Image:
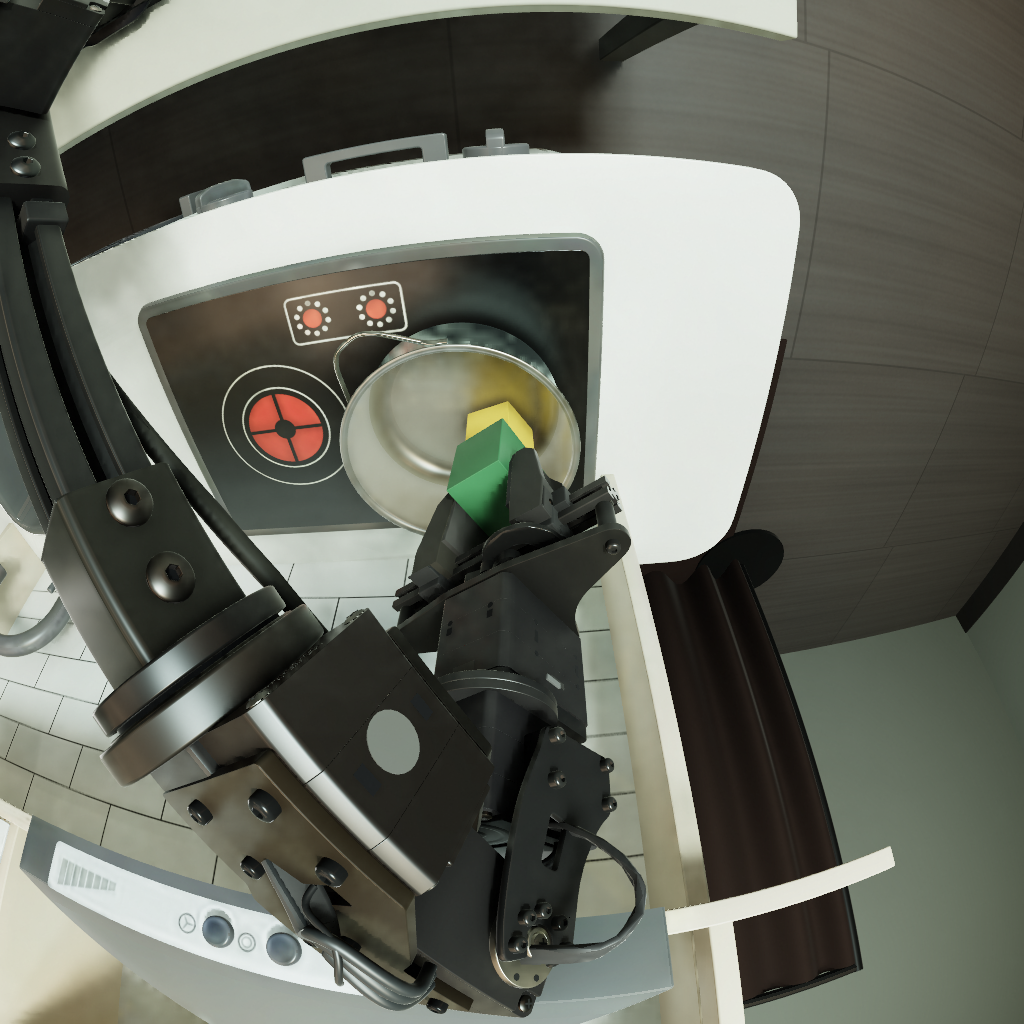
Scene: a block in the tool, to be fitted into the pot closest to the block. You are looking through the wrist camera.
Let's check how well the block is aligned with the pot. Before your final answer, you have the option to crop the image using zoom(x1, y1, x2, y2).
zoom(170, 290, 660, 780)
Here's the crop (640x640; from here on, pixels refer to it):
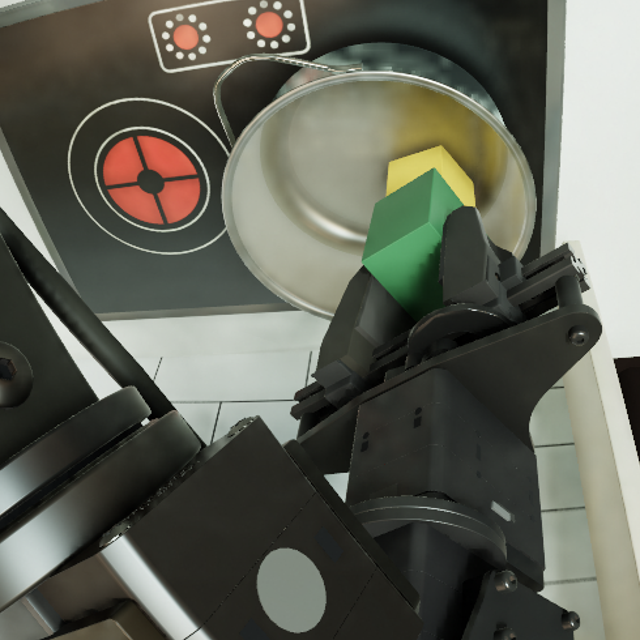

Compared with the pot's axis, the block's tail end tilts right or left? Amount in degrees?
3° left

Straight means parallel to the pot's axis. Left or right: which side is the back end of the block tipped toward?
Left

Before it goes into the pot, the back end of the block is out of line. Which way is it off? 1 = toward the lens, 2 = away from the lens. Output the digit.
1

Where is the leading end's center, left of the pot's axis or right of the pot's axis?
Right

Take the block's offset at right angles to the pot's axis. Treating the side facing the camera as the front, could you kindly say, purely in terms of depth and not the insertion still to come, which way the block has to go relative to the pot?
Toward the back

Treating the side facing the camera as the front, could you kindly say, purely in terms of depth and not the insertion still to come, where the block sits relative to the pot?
In front of it

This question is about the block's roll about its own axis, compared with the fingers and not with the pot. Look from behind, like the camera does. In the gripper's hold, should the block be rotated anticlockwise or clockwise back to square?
It should be rotated anticlockwise by 2 degrees.

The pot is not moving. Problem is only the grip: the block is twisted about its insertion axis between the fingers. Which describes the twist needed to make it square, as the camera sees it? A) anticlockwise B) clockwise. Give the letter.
A
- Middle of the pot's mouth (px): (376, 218)
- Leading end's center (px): (435, 224)
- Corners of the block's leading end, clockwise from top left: (374, 203), (434, 166), (495, 245), (437, 277)
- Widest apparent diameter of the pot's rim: 298 px
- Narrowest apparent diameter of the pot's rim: 242 px
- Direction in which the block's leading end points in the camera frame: [0.03, -0.61, 0.79]
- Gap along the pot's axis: 11.9 mm
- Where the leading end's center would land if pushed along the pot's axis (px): (435, 205)
